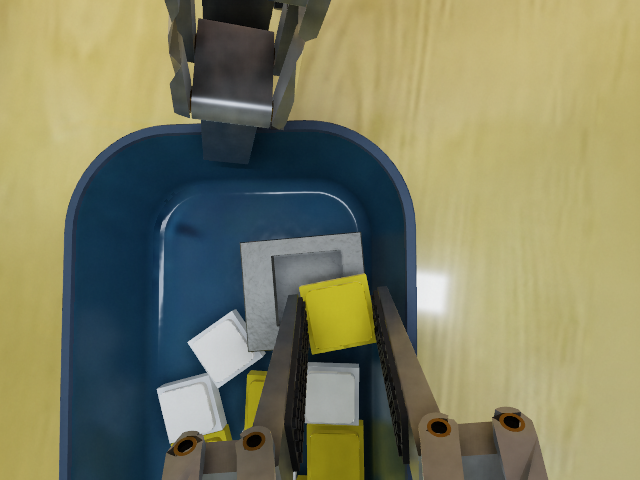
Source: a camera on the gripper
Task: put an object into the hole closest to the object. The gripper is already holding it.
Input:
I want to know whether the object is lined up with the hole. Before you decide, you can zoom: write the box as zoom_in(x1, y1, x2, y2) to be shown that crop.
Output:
zoom_in(230, 230, 470, 470)
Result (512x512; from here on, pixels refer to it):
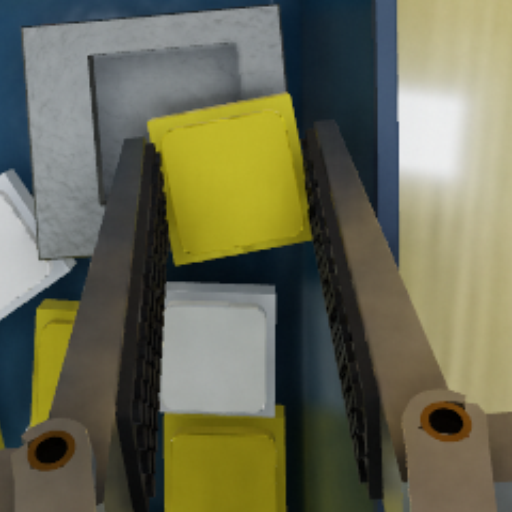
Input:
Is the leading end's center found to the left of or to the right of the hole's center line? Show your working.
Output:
Leading end at x=232, y=174, hole at x=168, y=123
Gap along the axis ≈ 13.9 mm
Pushed straight in, it lands at x=233, y=166
Its miss has a component of 64.9 px to the right
Scale that way ≈ 4.16 px/mm
Offset = 64.9 / 4.16 = 15.6 mm
Answer: right
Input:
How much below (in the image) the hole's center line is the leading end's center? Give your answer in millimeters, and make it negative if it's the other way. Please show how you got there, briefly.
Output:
Leading end at x=232, y=174, hole at x=168, y=123
Gap along the axis ≈ 13.9 mm
Pushed straight in, it lands at x=233, y=166
Its miss has a component of 42.5 px toward the bottom of the picture
Scale that way ≈ 4.19 px/mm
Offset = 42.5 / 4.19 = 10.1 mm
Answer: +10.1
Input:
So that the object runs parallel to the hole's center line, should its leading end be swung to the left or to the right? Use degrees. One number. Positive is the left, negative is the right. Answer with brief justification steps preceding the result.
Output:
Leading end at x=232, y=174
10 mm back along its center line: x=232, y=180
If it were straight, that would be at x=231, y=179
The difference has a component of 0.4 px to the right
At about 4.72 px/mm, that's 0.4 / 4.72 = 0.1 mm
Its tail end leans asin(0.1 / 10) = 1° that way, so its leading end points to the left
Answer: -1
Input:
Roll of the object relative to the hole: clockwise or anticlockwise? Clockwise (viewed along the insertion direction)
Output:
anticlockwise
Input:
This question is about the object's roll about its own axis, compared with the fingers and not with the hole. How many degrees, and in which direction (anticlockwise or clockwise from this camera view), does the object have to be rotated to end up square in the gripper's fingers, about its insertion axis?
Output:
6°, clockwise
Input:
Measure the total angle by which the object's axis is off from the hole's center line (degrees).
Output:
1°
